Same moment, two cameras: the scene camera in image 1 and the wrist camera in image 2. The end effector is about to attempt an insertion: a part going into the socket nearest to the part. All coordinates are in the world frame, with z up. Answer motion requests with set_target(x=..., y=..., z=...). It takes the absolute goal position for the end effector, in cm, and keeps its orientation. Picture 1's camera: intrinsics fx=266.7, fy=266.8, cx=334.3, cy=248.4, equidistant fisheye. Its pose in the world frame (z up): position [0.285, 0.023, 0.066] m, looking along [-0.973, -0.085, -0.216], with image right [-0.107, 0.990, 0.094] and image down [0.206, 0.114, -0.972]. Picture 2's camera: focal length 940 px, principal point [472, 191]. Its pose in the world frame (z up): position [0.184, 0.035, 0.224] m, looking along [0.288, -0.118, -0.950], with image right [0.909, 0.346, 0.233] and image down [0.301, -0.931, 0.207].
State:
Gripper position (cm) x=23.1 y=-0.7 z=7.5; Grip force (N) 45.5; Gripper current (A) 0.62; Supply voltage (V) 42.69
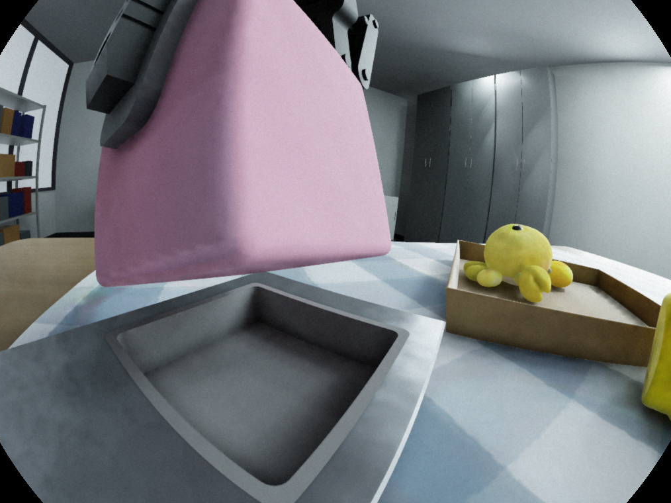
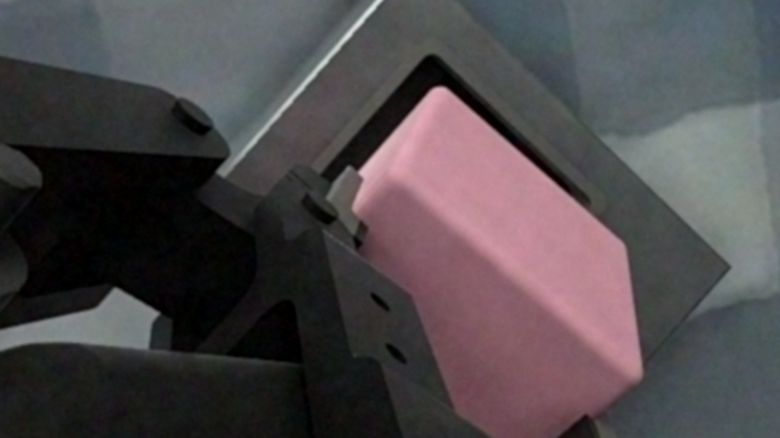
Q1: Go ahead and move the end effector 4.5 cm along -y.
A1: set_target(x=23.1, y=-5.2, z=7.5)
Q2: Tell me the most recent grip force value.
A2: 45.5 N
